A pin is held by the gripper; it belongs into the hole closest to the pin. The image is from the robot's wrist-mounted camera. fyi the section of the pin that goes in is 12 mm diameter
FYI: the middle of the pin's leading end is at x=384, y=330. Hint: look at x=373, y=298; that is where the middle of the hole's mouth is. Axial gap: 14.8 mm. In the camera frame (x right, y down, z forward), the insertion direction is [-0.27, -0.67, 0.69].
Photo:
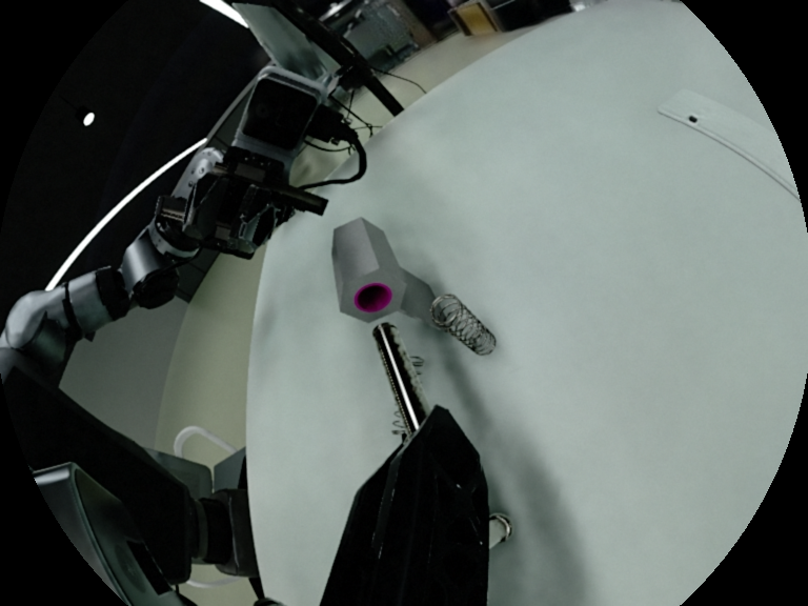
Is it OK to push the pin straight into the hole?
Not yet. Tilt the pin's back end 2° left and 2° farther from the camera, pivoting on its leading end. Move the pin 8.0 mm closer to the camera. Then slide it straight in.
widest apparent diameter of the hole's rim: 33 px
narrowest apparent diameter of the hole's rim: 24 px
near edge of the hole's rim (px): x=369, y=286
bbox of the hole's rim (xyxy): [357, 285, 389, 310]
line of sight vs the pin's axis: 48°
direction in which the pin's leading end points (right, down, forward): [-0.31, -0.63, 0.71]
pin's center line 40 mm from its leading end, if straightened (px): x=408, y=405
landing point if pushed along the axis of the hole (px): x=377, y=308
